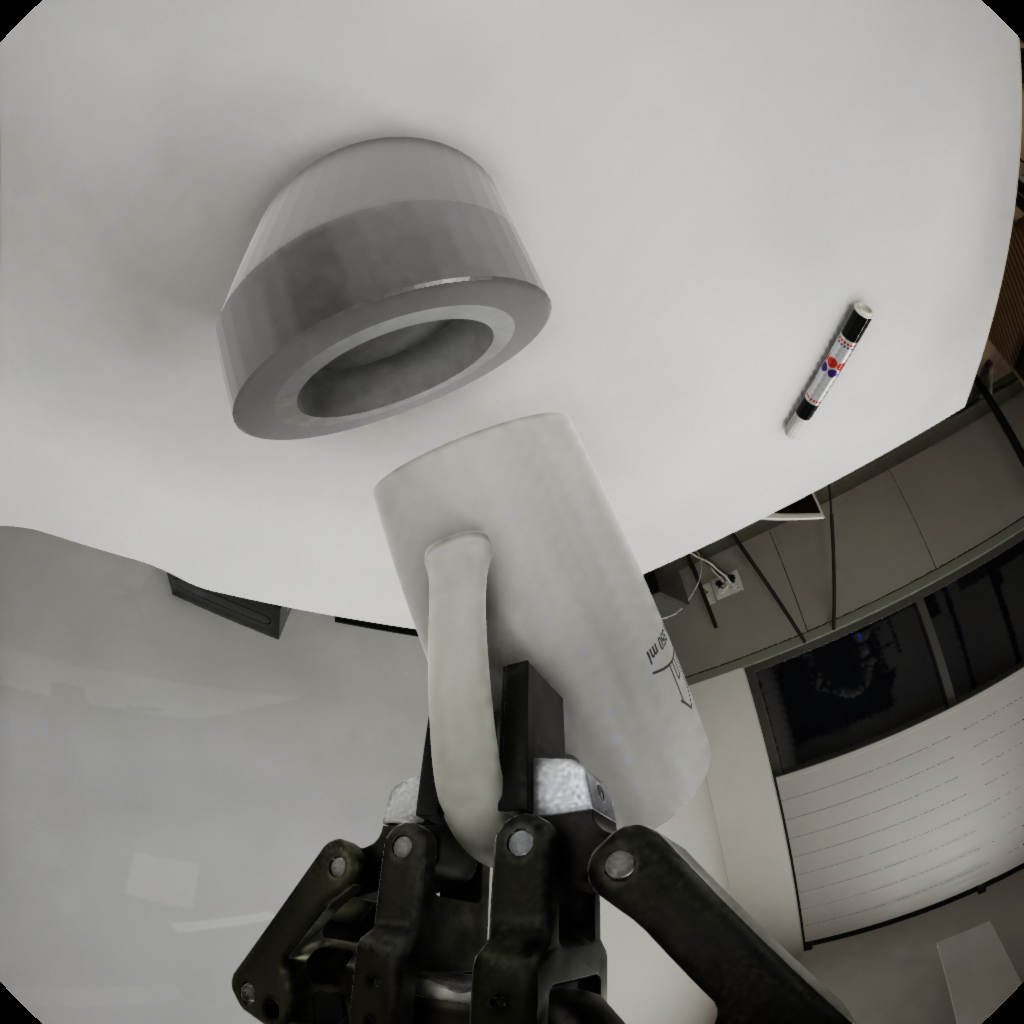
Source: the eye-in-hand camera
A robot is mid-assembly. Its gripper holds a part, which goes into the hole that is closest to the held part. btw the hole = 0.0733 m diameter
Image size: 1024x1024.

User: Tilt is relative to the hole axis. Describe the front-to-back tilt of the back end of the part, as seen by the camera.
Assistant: Leaning toward the camera
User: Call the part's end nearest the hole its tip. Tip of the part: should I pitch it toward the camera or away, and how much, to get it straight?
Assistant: Toward, 2°
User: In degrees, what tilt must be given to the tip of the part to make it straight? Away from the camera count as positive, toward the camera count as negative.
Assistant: -2°
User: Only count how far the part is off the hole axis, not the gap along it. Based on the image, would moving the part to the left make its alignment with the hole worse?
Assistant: No
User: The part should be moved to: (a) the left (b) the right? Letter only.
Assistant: a
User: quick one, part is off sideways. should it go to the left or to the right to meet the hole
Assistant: to the left
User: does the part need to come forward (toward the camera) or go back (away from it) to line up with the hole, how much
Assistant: back, 3.7 mm
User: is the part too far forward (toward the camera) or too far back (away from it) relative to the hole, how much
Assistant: too far forward, 3.7 mm
